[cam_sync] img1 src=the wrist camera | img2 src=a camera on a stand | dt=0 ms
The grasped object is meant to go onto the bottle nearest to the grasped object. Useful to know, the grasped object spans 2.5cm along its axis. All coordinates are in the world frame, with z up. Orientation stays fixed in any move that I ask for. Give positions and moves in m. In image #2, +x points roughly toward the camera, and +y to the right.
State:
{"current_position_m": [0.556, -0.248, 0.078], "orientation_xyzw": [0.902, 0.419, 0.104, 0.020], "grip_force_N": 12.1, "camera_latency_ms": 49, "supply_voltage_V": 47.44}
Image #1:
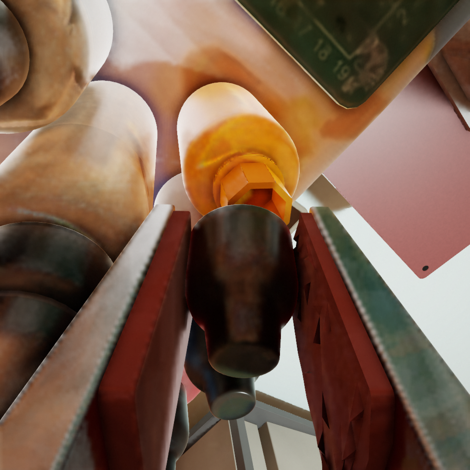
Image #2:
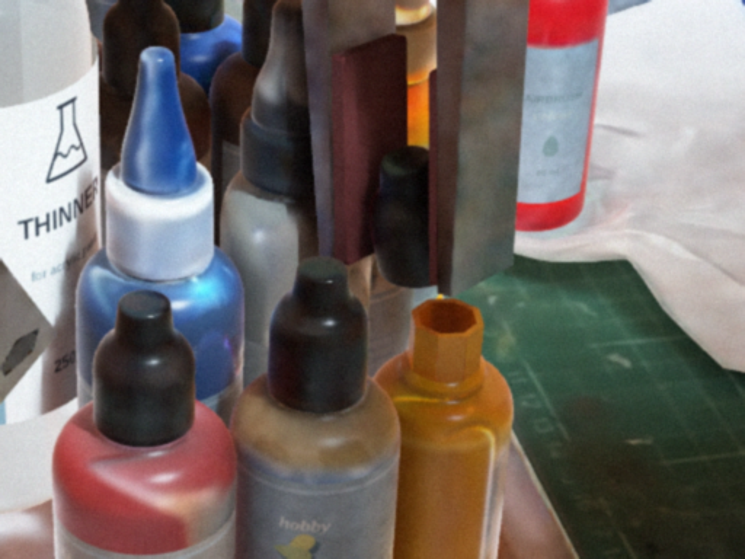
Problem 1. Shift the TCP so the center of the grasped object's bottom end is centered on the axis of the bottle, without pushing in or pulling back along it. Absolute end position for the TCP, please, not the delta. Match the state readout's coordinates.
[0.560, -0.243, 0.078]

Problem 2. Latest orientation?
[0.902, 0.419, 0.104, 0.020]
